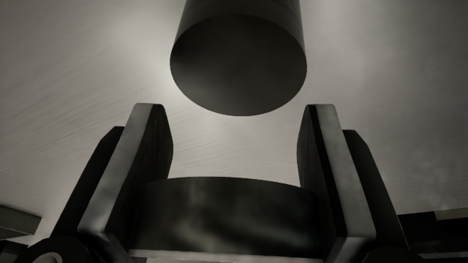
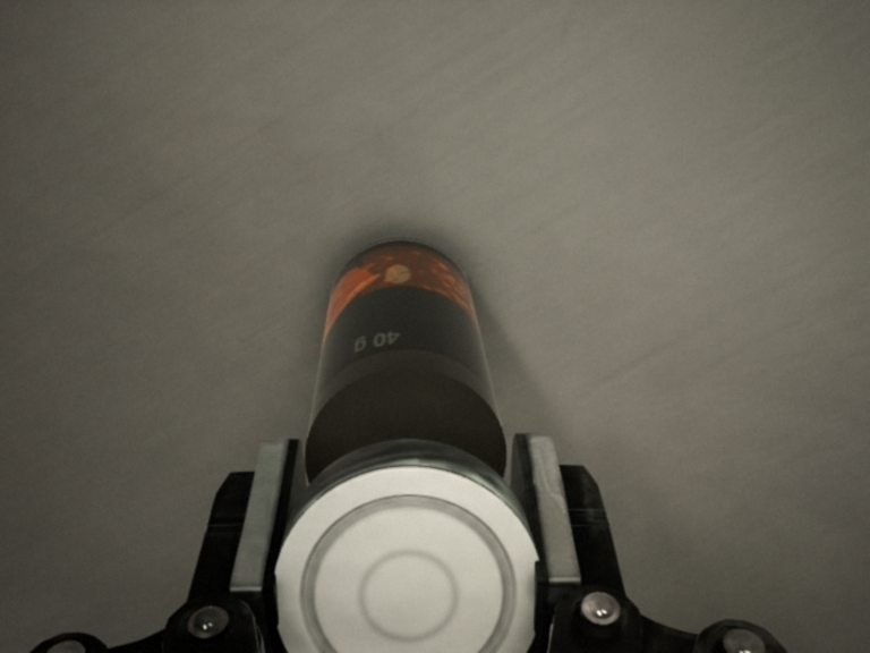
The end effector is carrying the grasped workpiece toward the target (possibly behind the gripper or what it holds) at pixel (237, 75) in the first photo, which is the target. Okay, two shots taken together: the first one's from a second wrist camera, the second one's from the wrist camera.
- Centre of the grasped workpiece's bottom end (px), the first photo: (229, 199)
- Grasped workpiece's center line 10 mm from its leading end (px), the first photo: (227, 245)
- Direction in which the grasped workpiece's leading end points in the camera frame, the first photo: [0.05, -0.91, 0.41]
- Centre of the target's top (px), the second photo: (406, 460)
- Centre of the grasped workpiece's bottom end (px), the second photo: (408, 558)
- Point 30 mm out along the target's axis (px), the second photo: (409, 549)
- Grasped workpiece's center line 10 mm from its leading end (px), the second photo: (408, 587)
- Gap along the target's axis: 37.3 mm
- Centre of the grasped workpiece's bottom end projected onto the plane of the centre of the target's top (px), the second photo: (405, 444)
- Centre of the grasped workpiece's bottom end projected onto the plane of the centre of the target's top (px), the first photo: (238, 83)

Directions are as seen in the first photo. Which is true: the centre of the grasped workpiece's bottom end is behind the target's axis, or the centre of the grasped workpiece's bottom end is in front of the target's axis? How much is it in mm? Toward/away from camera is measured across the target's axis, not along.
Behind, 3.5 mm

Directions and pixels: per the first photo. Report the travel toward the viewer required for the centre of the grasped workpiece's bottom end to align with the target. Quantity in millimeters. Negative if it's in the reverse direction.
3.5

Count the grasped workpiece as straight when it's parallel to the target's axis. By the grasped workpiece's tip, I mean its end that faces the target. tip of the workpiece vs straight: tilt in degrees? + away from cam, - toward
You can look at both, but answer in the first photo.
-10°

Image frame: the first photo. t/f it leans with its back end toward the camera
false
